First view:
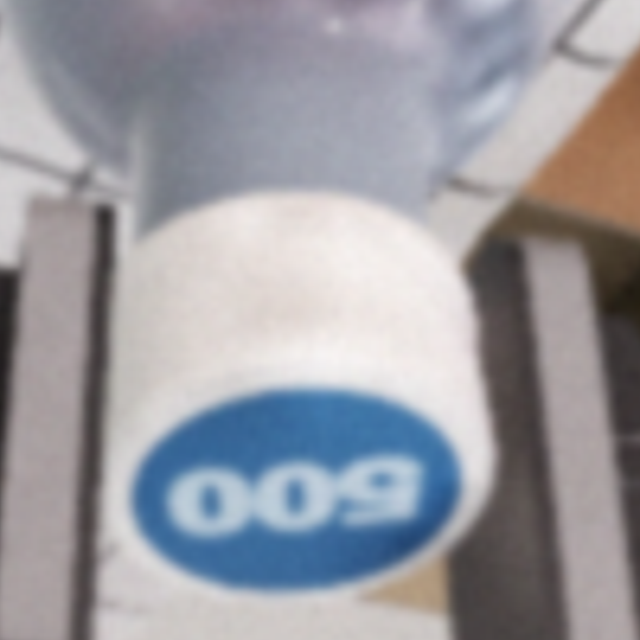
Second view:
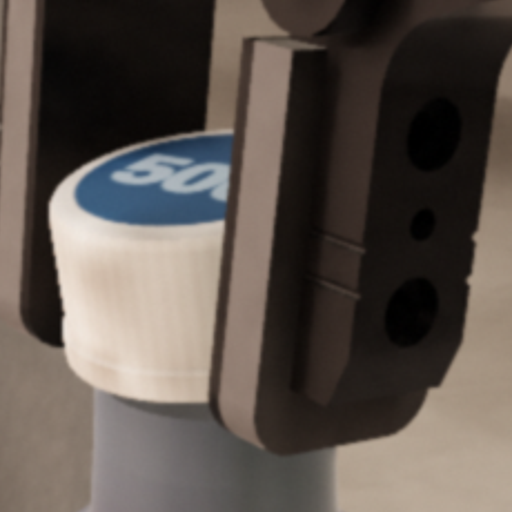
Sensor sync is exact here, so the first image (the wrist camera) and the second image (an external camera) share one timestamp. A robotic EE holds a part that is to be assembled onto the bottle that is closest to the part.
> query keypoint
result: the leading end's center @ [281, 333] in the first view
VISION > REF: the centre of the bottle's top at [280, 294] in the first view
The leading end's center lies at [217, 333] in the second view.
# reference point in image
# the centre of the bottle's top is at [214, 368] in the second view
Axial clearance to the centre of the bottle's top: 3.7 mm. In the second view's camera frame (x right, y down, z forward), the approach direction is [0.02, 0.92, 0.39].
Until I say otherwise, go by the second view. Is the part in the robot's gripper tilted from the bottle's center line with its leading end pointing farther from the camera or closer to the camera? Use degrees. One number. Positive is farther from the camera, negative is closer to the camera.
2
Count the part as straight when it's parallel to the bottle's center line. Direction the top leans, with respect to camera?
Toward the camera.
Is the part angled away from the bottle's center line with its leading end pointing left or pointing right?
right
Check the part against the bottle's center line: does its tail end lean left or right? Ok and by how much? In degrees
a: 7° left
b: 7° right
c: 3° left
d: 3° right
a
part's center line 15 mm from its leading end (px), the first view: [295, 475]
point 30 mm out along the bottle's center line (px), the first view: [278, 614]
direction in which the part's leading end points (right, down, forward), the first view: [-0.06, -0.58, 0.81]
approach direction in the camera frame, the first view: [0.01, -0.66, 0.75]
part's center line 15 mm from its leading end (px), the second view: [200, 197]
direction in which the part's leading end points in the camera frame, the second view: [0.15, 0.90, 0.40]
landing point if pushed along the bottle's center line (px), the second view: [217, 366]
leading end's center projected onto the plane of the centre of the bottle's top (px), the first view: [281, 297]
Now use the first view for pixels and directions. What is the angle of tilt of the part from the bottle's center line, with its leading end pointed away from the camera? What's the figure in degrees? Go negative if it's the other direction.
6
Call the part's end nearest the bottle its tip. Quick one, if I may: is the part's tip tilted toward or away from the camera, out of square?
Away
